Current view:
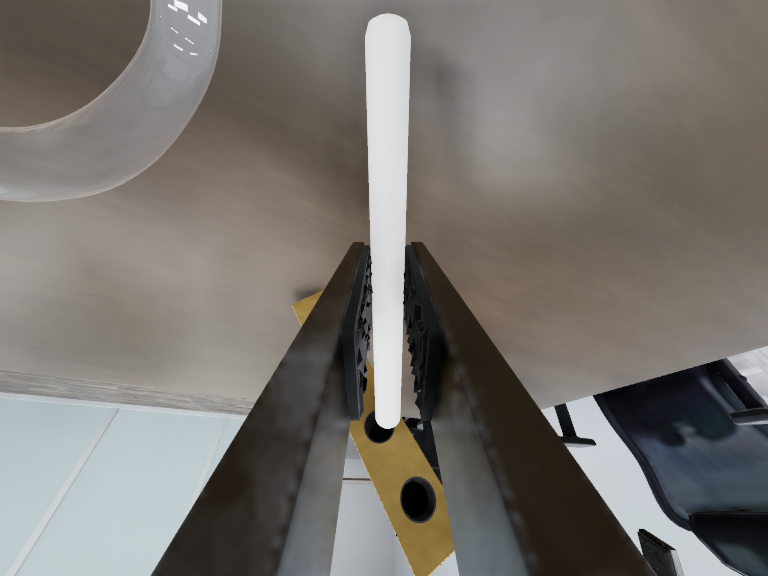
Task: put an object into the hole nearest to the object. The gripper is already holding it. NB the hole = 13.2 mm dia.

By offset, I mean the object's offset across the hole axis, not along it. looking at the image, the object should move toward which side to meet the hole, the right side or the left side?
the left side
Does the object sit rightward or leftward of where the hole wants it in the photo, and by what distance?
Rightward, 4.1 mm
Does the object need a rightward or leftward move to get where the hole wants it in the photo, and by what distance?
Leftward, 4.1 mm
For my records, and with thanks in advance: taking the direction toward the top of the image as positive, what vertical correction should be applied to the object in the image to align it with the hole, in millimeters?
-2.2 mm
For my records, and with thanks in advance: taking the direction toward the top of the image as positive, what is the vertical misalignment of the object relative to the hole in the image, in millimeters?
+2.2 mm
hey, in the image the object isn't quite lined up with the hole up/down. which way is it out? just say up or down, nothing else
up
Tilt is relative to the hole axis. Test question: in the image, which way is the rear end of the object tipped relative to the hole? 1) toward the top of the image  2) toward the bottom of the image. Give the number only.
1
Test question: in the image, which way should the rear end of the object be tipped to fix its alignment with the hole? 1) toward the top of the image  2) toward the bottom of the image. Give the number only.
2
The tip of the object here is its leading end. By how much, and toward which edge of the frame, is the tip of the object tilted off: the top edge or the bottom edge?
25° toward the bottom edge
